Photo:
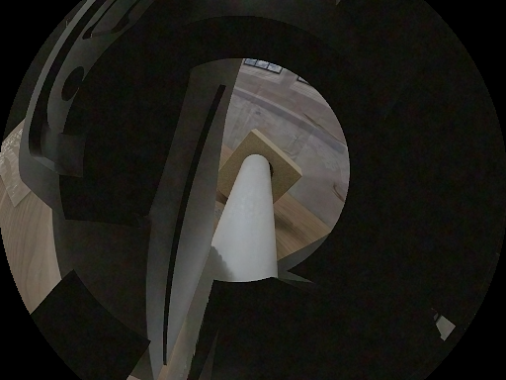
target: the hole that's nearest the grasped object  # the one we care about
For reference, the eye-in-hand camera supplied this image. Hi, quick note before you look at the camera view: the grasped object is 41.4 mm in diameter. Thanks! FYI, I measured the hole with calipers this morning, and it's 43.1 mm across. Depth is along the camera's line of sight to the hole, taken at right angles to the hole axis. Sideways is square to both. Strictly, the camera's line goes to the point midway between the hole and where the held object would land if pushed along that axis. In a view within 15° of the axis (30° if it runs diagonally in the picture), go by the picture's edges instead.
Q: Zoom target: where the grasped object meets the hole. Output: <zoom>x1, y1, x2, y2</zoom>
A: <zoom>210, 120, 320, 230</zoom>
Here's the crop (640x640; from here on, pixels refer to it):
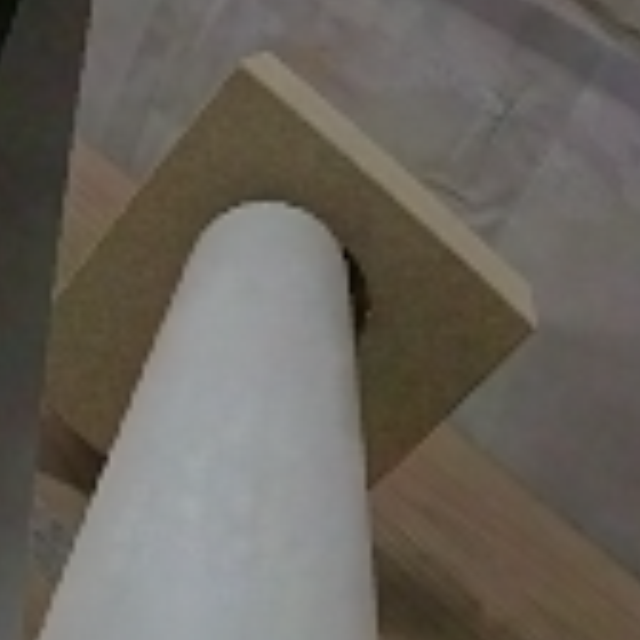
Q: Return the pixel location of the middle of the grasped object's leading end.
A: [267, 279]
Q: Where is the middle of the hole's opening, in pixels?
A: [290, 302]
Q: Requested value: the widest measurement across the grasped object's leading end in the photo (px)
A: 158 px
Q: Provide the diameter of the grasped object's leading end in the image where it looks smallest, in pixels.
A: 151 px
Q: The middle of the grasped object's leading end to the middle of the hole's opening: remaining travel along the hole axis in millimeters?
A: Hard to tell at this size: about 0 to 16 mm. A closer look would settle it.
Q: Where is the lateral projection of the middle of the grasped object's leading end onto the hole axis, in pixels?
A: [284, 312]
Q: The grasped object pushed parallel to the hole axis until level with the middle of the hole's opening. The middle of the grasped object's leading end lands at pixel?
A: [274, 269]
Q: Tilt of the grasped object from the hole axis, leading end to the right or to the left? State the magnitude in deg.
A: left, 8 degrees
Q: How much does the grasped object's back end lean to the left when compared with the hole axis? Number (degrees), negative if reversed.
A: -8
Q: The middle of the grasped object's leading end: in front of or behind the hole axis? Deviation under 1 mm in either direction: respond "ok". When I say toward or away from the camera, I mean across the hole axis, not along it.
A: in front
